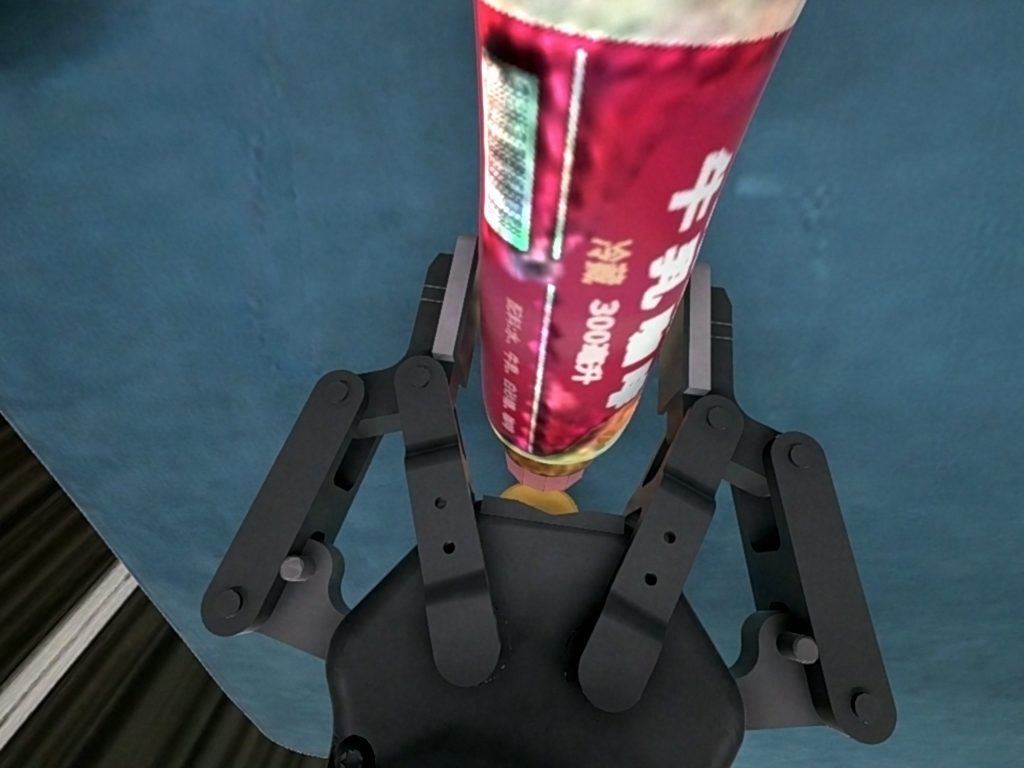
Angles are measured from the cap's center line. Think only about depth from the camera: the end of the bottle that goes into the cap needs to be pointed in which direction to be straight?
Toward the camera
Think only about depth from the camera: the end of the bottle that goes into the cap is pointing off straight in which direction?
Away from the camera
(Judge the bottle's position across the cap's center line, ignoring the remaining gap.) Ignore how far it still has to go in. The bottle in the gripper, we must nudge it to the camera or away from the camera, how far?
Away from the camera, 3 mm.
